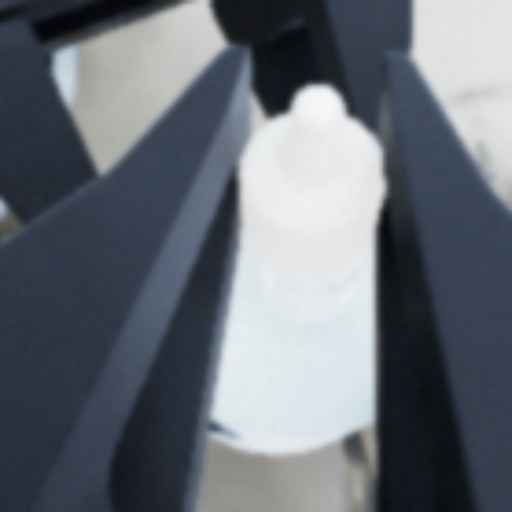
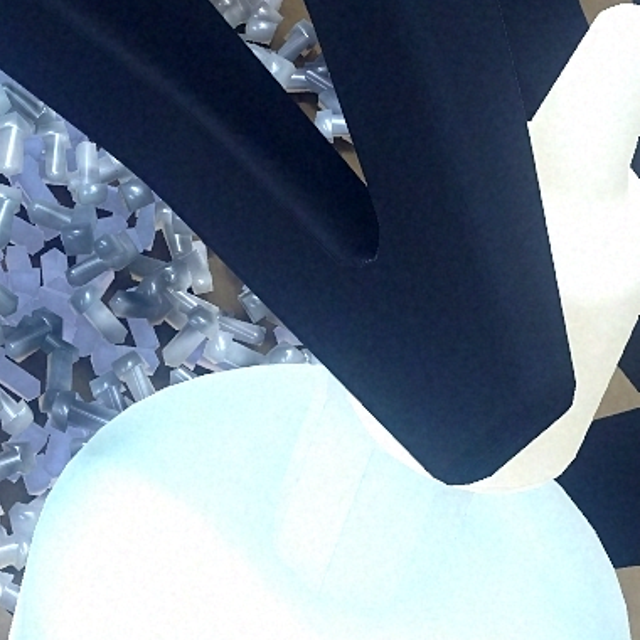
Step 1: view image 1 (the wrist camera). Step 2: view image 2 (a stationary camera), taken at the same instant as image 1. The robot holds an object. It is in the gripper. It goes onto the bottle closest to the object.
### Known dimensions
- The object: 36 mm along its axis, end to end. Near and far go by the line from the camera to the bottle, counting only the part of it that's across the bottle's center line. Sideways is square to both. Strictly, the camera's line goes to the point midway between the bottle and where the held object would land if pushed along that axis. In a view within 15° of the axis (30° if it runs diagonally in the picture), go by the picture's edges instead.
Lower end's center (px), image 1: (309, 223)
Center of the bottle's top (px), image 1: (320, 250)
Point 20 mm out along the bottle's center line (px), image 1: (341, 196)
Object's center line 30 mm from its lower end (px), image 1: (309, 125)
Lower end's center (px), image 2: (464, 398)
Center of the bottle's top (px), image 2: (414, 389)
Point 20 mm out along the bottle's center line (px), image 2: (485, 201)
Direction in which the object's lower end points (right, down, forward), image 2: [-0.22, 0.64, 0.74]
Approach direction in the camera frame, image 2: [-0.12, 0.61, 0.78]
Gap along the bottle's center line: 1.9 mm
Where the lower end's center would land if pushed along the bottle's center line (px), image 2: (457, 415)
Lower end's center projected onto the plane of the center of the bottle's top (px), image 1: (307, 227)
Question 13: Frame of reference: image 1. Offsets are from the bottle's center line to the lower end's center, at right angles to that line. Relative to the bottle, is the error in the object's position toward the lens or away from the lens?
Away from the lens
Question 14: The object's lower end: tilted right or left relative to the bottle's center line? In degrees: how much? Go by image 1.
Right, 6 degrees
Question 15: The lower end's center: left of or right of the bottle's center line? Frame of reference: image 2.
Right
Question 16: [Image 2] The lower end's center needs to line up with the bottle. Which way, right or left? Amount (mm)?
Left, 3.4 mm
